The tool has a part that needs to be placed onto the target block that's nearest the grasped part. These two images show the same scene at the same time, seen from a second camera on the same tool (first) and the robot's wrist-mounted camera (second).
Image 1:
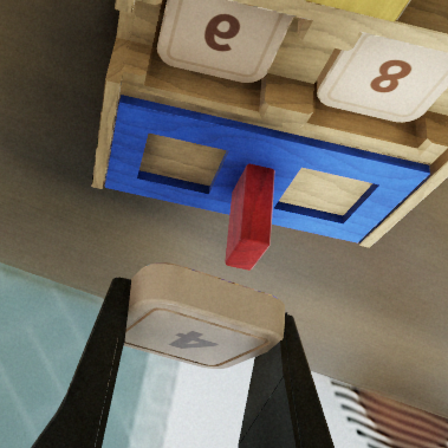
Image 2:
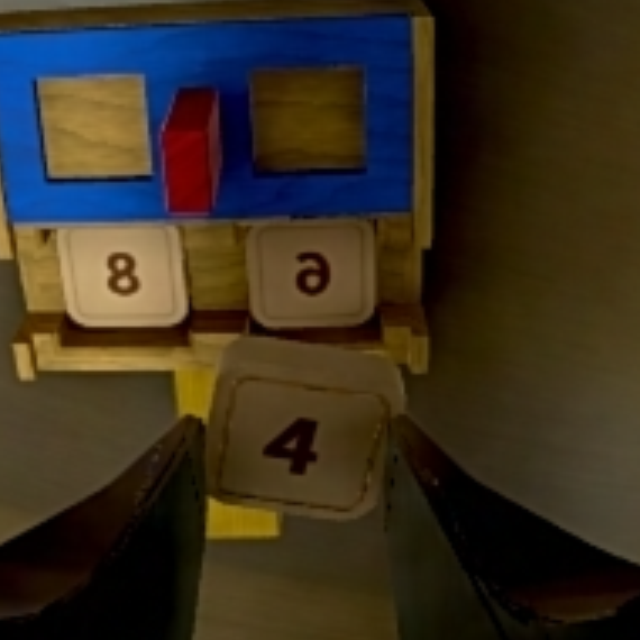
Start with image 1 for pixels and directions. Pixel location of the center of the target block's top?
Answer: (221, 33)
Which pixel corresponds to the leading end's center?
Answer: (192, 303)
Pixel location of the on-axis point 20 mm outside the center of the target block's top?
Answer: (213, 98)
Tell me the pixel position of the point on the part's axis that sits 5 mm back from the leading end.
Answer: (189, 327)
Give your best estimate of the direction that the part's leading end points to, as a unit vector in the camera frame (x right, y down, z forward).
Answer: [0.16, -0.87, 0.47]
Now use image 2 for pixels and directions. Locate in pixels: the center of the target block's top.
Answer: (311, 273)
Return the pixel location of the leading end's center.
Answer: (299, 417)
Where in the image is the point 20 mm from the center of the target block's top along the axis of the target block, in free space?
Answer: (313, 320)
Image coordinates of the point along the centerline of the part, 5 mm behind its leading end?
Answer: (299, 436)
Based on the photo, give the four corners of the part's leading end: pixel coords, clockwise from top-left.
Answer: (223, 327), (409, 356), (367, 496), (197, 471)
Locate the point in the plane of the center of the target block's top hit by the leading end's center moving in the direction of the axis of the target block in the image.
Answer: (297, 238)
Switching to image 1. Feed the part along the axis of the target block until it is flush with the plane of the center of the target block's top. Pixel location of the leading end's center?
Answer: (223, 62)
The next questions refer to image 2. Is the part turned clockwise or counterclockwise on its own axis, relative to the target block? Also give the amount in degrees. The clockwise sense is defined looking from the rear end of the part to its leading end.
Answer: 13.0 deg clockwise
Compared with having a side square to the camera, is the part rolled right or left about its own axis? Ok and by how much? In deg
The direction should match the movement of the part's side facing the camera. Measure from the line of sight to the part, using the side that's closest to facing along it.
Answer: 11.4 deg right
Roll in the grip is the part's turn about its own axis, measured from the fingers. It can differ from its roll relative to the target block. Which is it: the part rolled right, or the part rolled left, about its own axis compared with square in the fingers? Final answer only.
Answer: right
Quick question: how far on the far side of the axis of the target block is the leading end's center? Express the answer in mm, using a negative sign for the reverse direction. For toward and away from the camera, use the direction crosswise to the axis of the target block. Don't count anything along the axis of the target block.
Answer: -8.5
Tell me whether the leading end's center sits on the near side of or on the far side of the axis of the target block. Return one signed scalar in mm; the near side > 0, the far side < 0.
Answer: 8.5
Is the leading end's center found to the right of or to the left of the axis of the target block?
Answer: left
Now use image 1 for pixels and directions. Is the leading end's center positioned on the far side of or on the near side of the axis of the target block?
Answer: far side
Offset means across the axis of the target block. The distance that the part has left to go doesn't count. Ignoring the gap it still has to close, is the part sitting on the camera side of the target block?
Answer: No
